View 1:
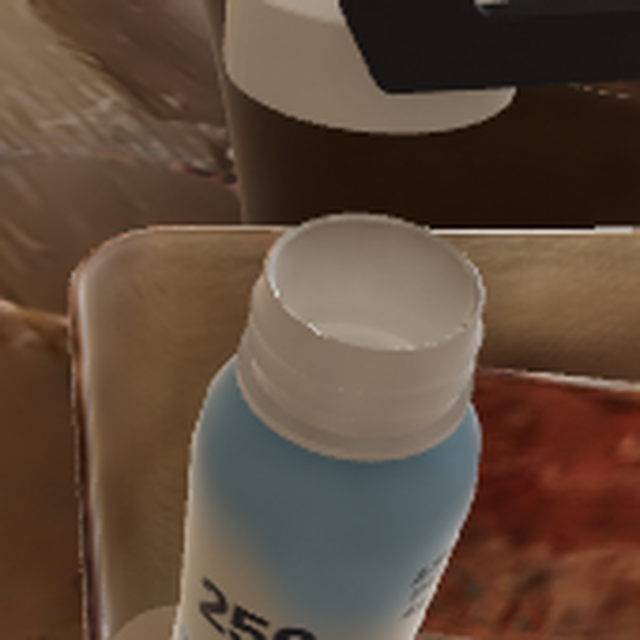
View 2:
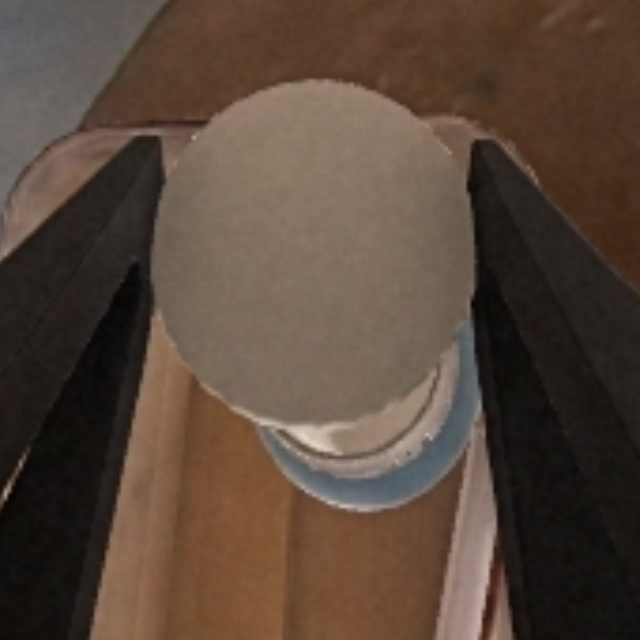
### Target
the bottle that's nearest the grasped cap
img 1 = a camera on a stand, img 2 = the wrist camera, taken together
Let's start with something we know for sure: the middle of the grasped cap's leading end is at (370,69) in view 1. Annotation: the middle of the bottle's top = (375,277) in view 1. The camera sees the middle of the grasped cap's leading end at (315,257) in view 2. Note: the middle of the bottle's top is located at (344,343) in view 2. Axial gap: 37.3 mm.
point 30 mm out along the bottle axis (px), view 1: (408,113)
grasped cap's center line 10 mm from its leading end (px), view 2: (315,239)
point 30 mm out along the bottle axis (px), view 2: (322,318)
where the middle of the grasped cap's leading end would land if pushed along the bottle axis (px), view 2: (344,300)
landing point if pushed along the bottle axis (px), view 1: (333,279)
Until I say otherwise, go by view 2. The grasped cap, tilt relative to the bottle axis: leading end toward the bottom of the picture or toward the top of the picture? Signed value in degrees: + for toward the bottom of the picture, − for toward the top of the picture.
1.2
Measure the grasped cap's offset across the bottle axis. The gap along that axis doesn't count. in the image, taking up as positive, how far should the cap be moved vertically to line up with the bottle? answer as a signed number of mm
-6.6 mm
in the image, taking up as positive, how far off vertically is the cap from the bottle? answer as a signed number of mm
+6.6 mm
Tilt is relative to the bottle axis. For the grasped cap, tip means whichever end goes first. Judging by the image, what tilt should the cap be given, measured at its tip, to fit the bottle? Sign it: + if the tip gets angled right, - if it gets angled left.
7.4°
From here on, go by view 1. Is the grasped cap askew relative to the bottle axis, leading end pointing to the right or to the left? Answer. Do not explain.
right
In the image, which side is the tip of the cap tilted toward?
Right
